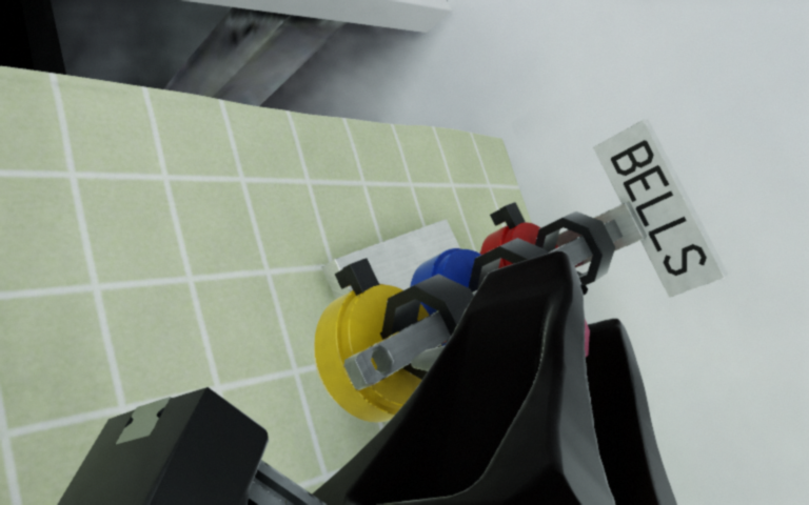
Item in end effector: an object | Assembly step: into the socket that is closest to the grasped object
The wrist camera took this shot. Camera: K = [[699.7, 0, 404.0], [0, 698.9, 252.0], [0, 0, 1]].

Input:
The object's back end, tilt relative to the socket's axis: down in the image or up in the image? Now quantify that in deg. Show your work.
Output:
Leading end at (413, 363)
10 mm back along its center line: (441, 357)
If it were straight, that would be at (439, 353)
The difference has a component of 4.3 px down in the image
At about 4.02 px/mm, that's 4.3 / 4.02 = 1.1 mm
Its back end leans asin(1.1 / 10) = 6° that way, so its leading end points up in the image
So: 6° down

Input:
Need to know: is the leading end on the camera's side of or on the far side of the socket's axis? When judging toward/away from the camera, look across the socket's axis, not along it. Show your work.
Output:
Leading end at (413, 363), socket at (382, 360)
Gap along the axis ≈ 9.1 mm
Pushed straight in, it lands at (390, 372)
Its miss has a component of 3.0 px away from the camera
Scale that way ≈ 2.68 px/mm
Offset = 3.0 / 2.68 = 1.1 mm
So: far side

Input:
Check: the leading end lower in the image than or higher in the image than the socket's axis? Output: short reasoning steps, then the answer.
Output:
Leading end at (413, 363), socket at (382, 360)
Gap along the axis ≈ 9.1 mm
Pushed straight in, it lands at (390, 372)
Its miss has a component of 14.5 px down in the image
Scale that way ≈ 3.75 px/mm
Offset = 14.5 / 3.75 = 3.9 mm
So: lower
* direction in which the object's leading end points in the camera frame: [-0.70, 0.27, 0.67]
